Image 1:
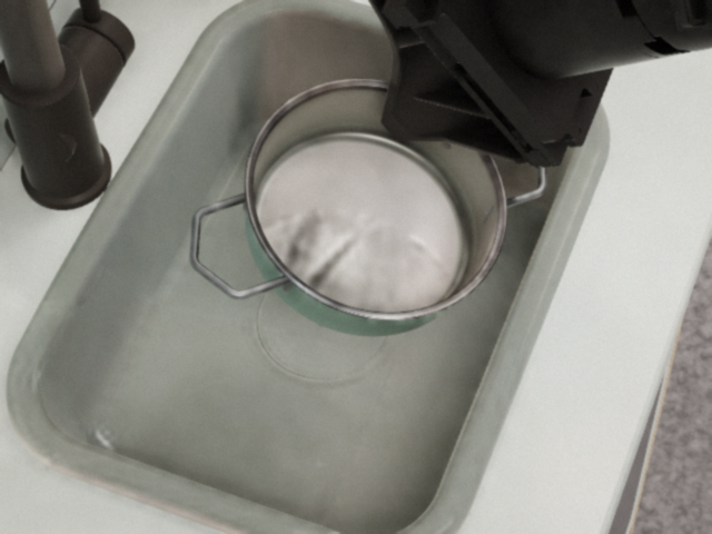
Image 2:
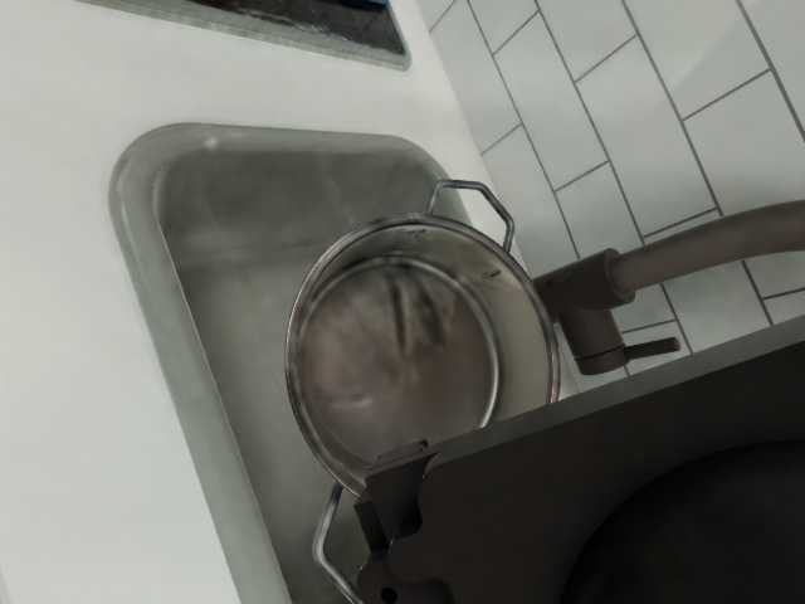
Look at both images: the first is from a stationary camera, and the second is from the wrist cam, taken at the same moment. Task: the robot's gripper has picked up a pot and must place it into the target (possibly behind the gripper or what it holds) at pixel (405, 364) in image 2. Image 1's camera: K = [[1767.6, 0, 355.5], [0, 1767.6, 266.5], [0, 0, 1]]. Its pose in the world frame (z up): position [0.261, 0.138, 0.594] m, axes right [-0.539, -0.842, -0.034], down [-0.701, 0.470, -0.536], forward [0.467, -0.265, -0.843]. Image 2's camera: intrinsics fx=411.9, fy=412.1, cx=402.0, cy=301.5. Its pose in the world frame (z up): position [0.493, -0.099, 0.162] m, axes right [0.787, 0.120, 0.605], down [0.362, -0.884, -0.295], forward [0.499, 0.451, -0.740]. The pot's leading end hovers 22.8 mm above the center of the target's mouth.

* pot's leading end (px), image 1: (359, 232)
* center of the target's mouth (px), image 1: (319, 244)
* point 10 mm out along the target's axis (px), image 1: (318, 230)
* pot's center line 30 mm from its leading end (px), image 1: (377, 195)
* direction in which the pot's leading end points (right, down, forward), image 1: [-0.22, 0.43, 0.88]
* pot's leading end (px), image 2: (404, 362)
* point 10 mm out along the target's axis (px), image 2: (419, 360)
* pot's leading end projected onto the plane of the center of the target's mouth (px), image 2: (372, 372)
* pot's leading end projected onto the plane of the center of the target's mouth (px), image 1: (361, 264)
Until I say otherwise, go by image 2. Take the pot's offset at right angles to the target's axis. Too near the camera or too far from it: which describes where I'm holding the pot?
Too near the camera.
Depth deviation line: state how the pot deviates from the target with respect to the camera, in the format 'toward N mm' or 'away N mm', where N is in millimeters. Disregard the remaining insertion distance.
toward 19.2 mm
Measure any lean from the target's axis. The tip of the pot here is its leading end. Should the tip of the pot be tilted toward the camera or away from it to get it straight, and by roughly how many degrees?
Toward the camera, 15.8°
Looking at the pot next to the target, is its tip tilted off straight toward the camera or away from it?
Its tip is tilted off away from the camera.
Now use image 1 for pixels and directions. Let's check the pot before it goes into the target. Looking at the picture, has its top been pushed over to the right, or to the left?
Right
